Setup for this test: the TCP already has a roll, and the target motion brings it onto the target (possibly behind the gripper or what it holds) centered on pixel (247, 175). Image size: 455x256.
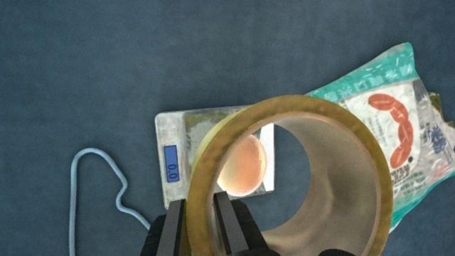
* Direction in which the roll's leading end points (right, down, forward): [-0.17, 0.01, 0.99]

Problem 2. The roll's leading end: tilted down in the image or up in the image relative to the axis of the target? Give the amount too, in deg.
9.2 degrees down

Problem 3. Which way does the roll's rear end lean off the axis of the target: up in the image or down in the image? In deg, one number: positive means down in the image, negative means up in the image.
-9.2
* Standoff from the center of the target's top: 14.9 mm
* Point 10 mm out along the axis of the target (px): [251, 180]
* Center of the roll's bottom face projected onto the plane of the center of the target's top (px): [254, 169]

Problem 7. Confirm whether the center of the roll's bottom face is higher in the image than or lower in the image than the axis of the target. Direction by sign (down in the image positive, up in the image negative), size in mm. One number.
-4.9

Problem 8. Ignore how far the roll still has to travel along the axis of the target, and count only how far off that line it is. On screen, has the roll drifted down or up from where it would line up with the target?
Up

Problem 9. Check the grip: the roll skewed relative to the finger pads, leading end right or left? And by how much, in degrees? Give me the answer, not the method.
0.1 degrees left

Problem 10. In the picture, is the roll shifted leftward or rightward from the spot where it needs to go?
It's shifted rightward.

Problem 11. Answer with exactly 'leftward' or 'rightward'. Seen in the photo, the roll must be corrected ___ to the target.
leftward
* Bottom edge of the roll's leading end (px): [262, 245]
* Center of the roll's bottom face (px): [260, 176]
